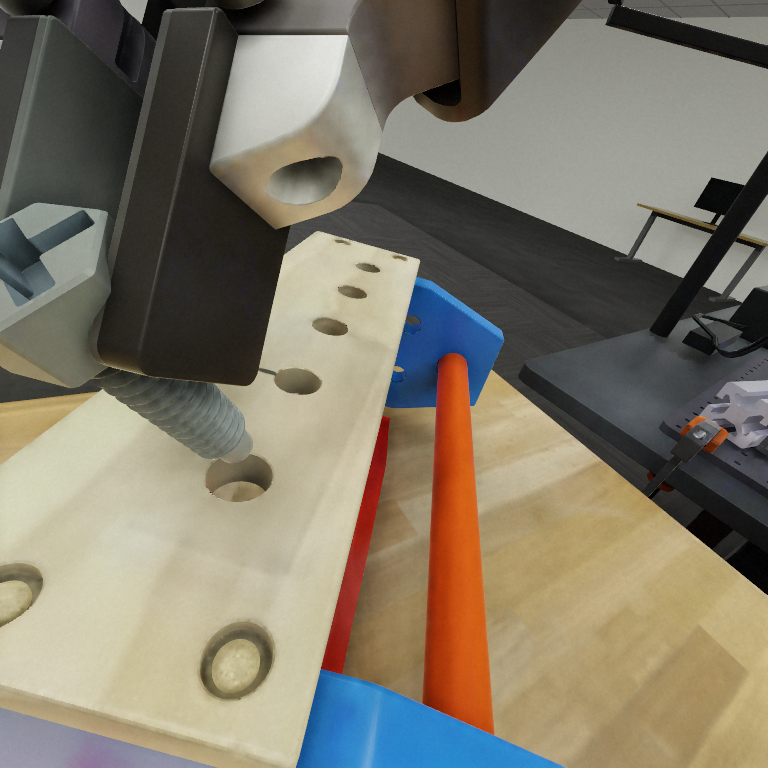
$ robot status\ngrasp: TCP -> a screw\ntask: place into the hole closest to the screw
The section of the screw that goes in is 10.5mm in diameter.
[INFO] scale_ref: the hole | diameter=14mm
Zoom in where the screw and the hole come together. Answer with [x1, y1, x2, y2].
[70, 280, 370, 580]
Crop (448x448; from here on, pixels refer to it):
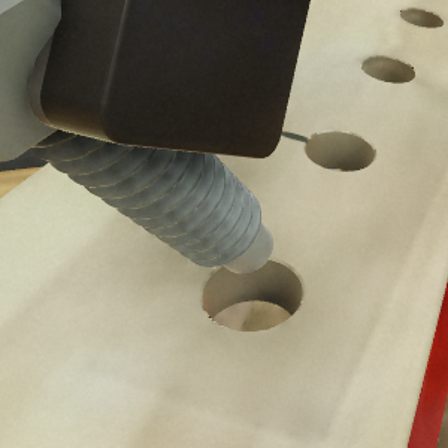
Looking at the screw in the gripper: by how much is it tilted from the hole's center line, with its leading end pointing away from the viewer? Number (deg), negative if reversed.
+21.4
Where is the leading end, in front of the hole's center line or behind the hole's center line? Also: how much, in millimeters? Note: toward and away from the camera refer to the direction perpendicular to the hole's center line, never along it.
Behind, 0.5 mm
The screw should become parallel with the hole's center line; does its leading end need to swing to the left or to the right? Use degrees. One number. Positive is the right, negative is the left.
-24.6
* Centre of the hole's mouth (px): (253, 291)
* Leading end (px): (249, 249)
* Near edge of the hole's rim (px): (252, 330)
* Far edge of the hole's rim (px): (255, 257)
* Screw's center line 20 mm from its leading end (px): (172, 184)
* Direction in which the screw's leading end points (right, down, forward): [0.12, 0.50, 0.86]
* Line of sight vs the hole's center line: 41.8 degrees
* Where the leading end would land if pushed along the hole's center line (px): (248, 289)
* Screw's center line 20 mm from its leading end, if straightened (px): (253, 132)
